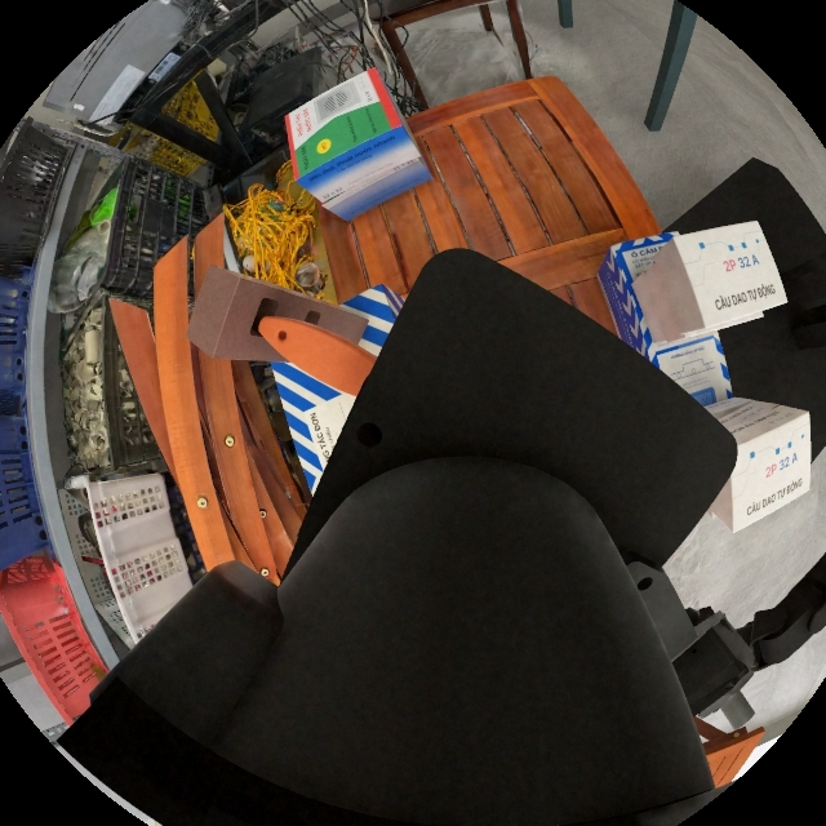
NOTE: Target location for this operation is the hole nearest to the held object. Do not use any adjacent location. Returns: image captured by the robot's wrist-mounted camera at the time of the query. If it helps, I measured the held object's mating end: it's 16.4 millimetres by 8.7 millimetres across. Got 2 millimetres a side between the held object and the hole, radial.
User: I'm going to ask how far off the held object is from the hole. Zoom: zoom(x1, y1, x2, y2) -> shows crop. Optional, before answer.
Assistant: zoom(190, 260, 350, 420)
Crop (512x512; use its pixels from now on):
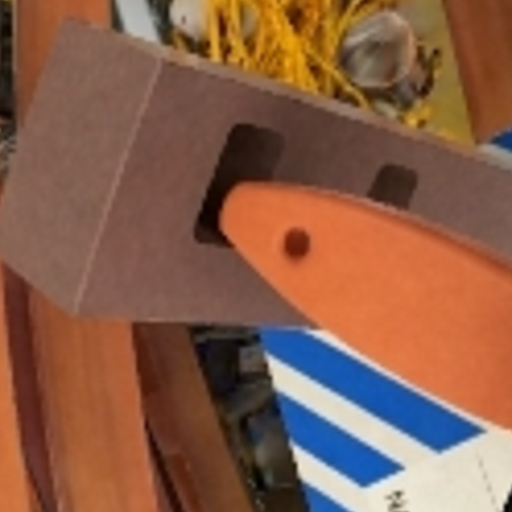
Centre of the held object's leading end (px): [232, 202]
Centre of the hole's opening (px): [238, 186]
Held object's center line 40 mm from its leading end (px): [442, 311]
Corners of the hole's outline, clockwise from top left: [234, 119], [288, 134], [244, 249], [188, 241]
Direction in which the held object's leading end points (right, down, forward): [-0.88, -0.47, 0.02]
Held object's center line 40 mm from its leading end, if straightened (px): [410, 303]
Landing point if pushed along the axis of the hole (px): [222, 196]
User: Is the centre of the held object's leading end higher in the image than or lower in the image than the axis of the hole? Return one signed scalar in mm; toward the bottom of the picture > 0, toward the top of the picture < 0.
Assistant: 2.6
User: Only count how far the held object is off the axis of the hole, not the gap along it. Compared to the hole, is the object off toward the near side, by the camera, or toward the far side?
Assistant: Toward the near side, 2.1 mm.
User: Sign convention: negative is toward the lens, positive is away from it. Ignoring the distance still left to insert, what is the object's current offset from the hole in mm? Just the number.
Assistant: -2.1
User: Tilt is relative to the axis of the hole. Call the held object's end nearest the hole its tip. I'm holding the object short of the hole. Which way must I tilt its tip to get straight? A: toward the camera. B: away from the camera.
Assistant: B
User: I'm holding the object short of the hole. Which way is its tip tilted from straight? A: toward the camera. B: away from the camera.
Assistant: A
